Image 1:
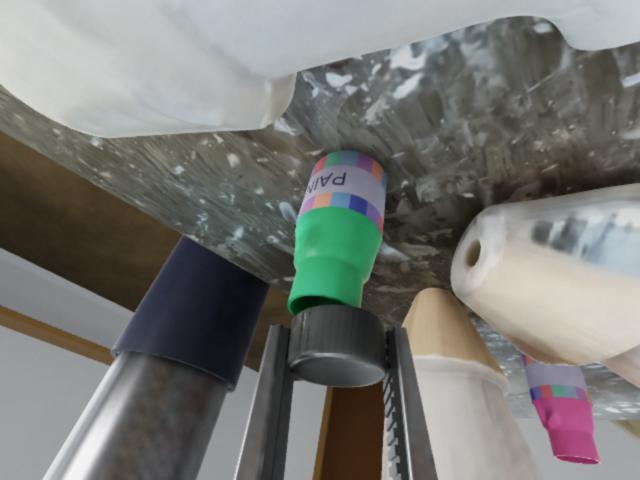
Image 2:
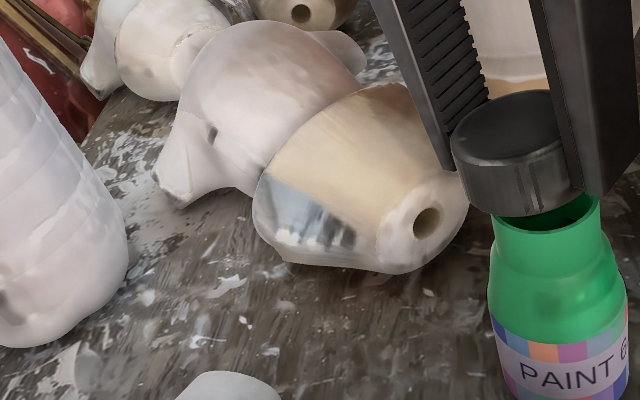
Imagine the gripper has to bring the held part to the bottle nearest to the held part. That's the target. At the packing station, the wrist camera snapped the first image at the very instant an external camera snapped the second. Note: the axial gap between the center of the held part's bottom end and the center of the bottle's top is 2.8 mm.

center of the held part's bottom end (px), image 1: (338, 326)
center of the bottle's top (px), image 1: (322, 312)
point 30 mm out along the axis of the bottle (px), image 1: (306, 397)
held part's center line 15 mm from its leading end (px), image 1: (336, 366)
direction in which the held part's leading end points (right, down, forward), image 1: [0.07, -0.76, 0.64]
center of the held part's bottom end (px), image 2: (528, 175)
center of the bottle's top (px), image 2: (542, 197)
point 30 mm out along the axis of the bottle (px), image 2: (530, 104)
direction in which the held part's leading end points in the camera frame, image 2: [0.38, 0.77, 0.51]
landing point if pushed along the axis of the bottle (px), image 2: (529, 182)
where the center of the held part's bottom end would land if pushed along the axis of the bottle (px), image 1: (339, 319)
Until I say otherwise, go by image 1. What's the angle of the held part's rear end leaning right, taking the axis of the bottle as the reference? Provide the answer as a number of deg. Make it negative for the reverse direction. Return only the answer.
6.3
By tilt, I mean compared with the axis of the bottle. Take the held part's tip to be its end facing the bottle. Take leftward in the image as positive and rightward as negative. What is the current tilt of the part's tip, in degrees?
6.3°
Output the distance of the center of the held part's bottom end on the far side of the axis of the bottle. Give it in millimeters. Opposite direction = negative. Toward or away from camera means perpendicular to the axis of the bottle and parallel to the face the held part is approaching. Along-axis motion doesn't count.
3.4
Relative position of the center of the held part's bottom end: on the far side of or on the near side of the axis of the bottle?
far side
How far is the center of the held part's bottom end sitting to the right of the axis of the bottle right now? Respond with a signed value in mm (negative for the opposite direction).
6.7
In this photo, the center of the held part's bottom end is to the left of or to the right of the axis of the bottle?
right
